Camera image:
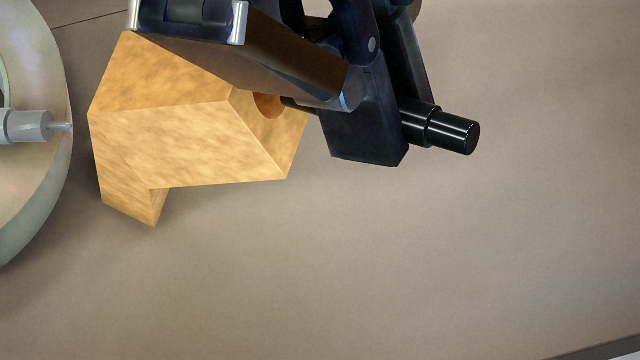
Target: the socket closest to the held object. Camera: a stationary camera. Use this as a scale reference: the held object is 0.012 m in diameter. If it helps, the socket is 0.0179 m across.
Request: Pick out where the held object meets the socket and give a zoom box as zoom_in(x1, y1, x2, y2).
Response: zoom_in(180, 0, 440, 260)
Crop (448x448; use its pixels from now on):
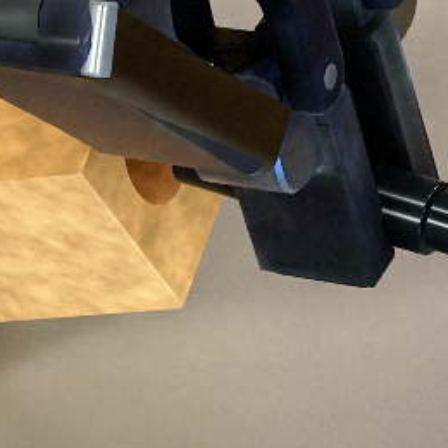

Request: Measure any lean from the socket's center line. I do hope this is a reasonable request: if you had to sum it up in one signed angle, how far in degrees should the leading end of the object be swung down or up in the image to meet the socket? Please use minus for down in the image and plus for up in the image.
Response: -19.7°

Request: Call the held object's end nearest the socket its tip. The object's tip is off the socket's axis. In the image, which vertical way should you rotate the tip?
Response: Down

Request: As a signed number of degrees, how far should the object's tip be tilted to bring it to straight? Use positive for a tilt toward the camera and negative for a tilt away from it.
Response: -6.3°

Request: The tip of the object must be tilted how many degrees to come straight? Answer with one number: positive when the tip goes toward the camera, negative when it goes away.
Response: -6.3°
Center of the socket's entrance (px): (154, 150)
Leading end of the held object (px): (188, 146)
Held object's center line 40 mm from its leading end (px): (411, 211)
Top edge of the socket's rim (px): (149, 94)
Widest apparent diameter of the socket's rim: 111 px
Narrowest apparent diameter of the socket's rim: 61 px
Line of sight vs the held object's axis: 65.1°
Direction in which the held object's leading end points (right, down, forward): [-0.88, -0.27, 0.40]
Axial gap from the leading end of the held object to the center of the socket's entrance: 7 mm
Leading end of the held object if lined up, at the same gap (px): (188, 146)
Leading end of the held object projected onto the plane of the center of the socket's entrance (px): (154, 150)
